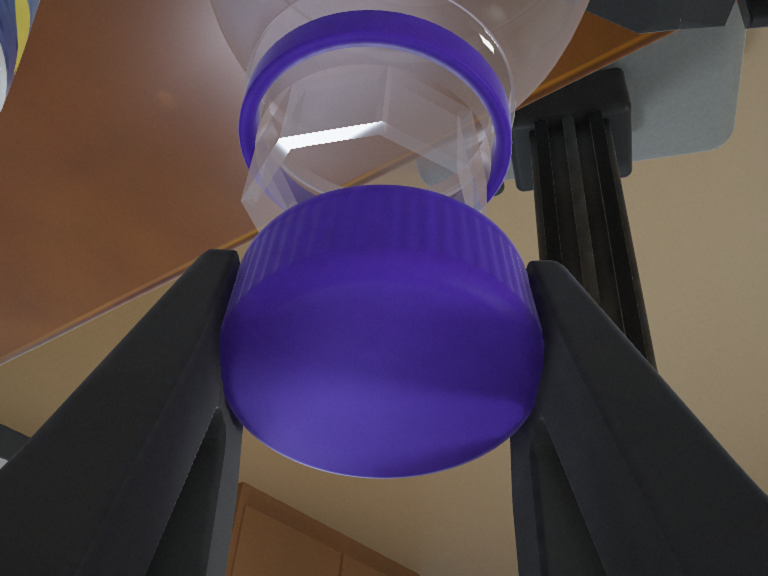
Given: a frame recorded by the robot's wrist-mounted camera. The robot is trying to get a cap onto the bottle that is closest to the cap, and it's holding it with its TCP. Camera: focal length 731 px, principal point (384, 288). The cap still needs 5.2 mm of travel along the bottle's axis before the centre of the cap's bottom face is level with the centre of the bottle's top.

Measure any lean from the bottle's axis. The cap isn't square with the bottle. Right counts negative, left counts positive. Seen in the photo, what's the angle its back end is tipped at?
-3°
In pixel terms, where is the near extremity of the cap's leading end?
(395, 183)
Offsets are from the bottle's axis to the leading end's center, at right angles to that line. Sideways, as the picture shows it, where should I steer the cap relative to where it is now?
Further left
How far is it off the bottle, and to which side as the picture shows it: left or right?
3 mm to the right
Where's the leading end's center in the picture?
(382, 305)
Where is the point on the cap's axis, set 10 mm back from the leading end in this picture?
(381, 380)
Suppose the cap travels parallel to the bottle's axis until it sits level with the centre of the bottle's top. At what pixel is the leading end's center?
(385, 266)
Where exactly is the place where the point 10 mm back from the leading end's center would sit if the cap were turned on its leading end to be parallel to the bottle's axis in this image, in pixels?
(374, 390)
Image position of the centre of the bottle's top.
(365, 219)
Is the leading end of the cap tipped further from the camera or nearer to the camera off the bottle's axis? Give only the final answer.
further
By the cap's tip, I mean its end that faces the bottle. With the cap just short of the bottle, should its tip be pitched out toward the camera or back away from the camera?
Out toward the camera
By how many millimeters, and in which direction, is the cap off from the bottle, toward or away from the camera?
7 mm away from the camera
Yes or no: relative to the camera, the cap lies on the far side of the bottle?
Yes
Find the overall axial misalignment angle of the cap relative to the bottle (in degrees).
10 degrees
